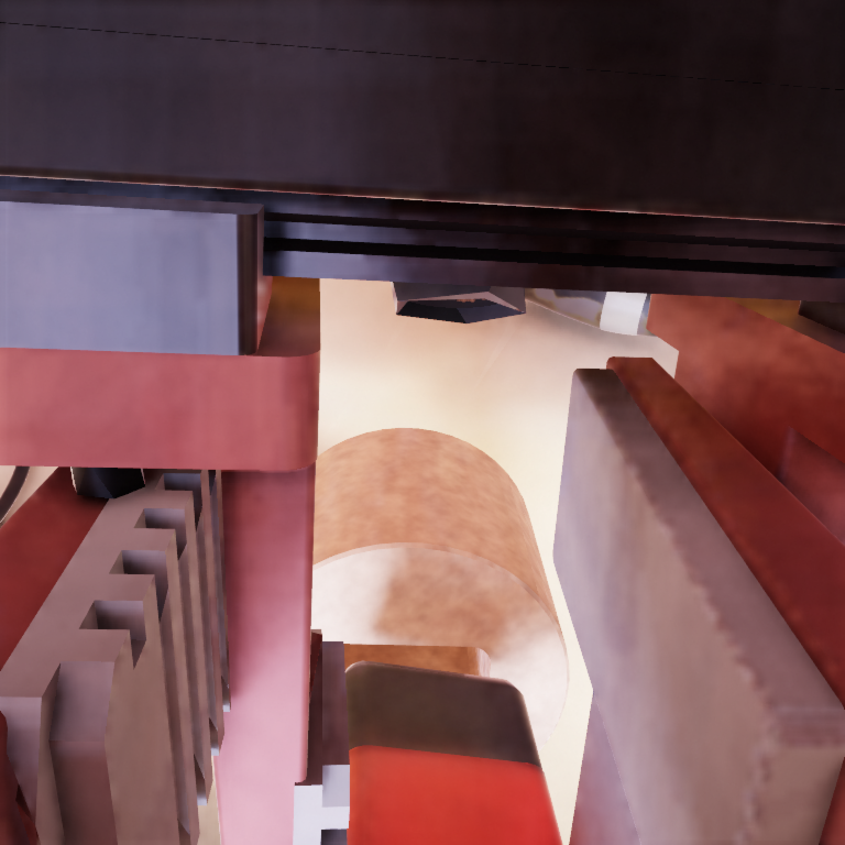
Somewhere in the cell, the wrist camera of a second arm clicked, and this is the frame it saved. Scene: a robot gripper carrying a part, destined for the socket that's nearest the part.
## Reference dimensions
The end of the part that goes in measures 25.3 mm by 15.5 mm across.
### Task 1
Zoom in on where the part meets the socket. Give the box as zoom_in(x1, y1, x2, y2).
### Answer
zoom_in(230, 385, 690, 845)
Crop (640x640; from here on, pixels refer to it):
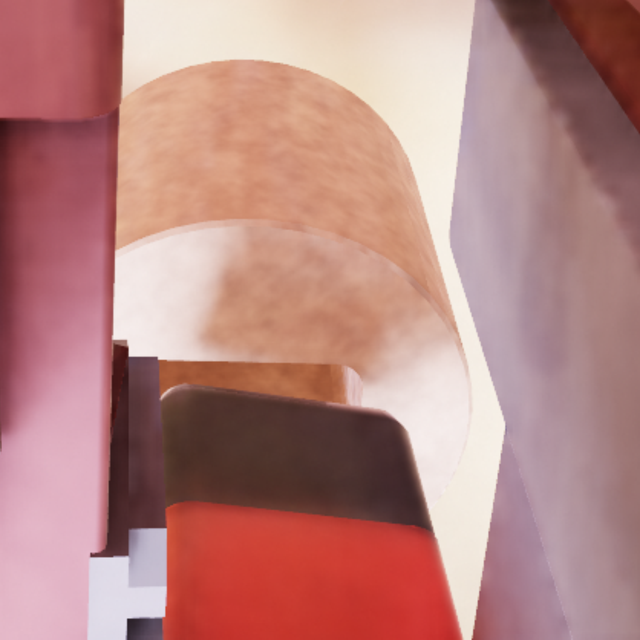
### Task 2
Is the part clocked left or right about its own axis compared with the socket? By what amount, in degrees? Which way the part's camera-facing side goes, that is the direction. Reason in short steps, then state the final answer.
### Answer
Across its leading end, its midline runs from [146, 428] to [383, 458]
Matched to the socket, that would run from [143, 447] to [388, 439]
So it's rolled about 12° right
So: 12° right
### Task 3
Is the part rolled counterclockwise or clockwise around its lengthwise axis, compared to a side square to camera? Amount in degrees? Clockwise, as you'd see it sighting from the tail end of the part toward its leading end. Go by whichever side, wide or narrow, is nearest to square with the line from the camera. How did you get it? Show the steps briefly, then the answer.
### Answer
Across its leading end, its midline runs from [146, 428] to [383, 458]
Square to the camera, that would run from [145, 461] to [388, 426]
So it's rolled about 20° clockwise
So: 20° clockwise
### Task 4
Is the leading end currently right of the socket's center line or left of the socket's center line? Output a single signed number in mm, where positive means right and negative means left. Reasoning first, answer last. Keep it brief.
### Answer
Leading end at [267, 443], socket at [243, 421]
Gap along the axis ≈ 14.3 mm
Pushed straight in, it lands at [264, 353]
Its miss has a component of 22.0 px right
Scale that way ≈ 9.08 px/mm
Offset = 22.0 / 9.08 = 2.4 mm
So: 2.4
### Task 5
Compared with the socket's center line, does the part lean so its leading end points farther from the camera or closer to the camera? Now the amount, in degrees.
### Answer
5° closer
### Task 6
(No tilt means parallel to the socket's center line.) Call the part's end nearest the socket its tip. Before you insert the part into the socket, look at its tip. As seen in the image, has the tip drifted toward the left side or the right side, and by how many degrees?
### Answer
The left side, 4 degrees
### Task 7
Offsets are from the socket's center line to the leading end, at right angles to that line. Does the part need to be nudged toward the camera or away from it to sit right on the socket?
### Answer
Away from it
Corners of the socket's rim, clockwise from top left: [127, 359], [365, 364], [353, 481], [126, 476]
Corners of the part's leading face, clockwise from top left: [163, 371], [405, 404], [362, 508], [131, 482]
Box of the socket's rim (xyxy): [126, 359, 365, 481]
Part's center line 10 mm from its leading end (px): [278, 525]
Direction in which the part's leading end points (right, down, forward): [-0.10, -0.46, 0.88]
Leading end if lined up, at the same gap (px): [244, 516]
